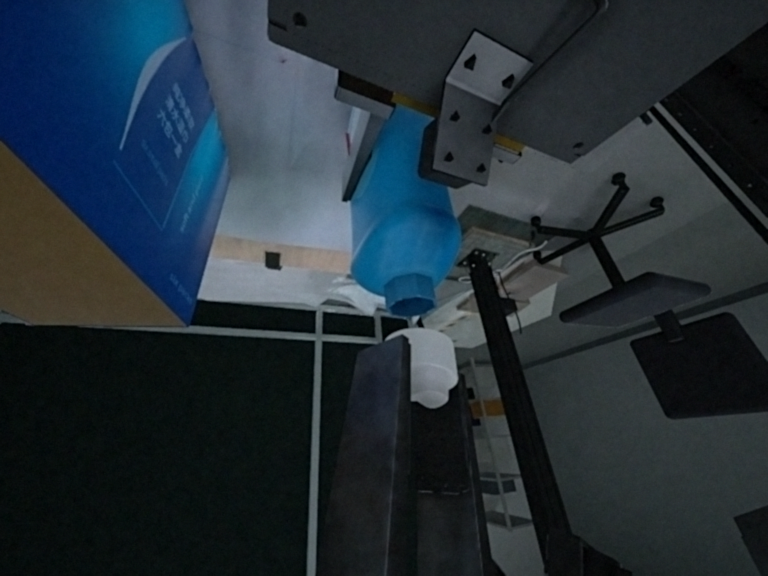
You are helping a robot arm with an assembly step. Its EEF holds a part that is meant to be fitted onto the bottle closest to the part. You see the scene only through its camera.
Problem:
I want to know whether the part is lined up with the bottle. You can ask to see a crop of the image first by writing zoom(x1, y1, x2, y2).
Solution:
zoom(310, 240, 520, 450)
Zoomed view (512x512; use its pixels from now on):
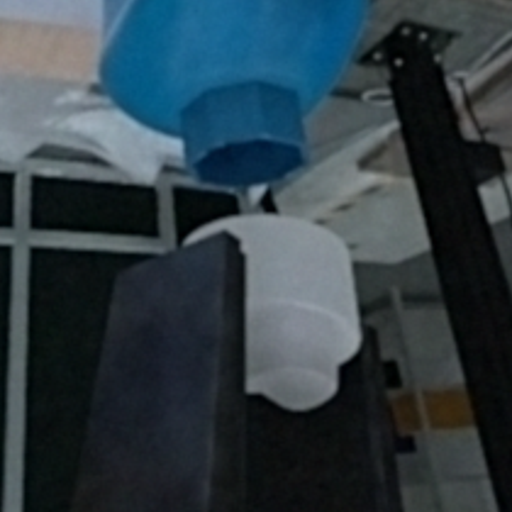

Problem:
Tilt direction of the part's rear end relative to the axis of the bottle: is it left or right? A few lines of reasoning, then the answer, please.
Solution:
Leading end at [263, 260]
20 mm back along its center line: [265, 365]
If it were straight, that would be at [279, 372]
The difference has a component of 13.0 px left
At about 5.84 px/mm, that's 13.0 / 5.84 = 2.2 mm
Its rear end leans asin(2.2 / 20) = 6° that way, so its leading end points right
So: Left

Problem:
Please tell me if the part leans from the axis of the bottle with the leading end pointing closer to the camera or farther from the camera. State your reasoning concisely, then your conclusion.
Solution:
If it were straight, the part would be seen about 74° from end-on
It's seen about 61° from end-on
Its rear end leans 74 - 61 = 13° closer to the camera, so its leading end points farther from the camera
So: Farther

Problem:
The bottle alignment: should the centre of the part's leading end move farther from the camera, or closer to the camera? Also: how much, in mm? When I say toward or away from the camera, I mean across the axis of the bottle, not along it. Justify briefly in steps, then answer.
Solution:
Leading end at [263, 260], bottle at [248, 164]
Gap along the axis ≈ 20.9 mm
Pushed straight on, it lands at [250, 160]
Its miss has a component of 4.3 px closer to the camera
Scale that way ≈ 2.02 px/mm
Offset = 4.3 / 2.02 = 2.1 mm
So: 2.1 mm farther

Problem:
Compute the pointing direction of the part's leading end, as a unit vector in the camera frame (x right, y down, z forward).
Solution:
[0.07, -0.76, 0.65]

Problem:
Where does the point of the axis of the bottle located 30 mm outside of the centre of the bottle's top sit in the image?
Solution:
[268, 312]

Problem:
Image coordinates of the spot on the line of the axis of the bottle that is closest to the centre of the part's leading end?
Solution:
[262, 264]
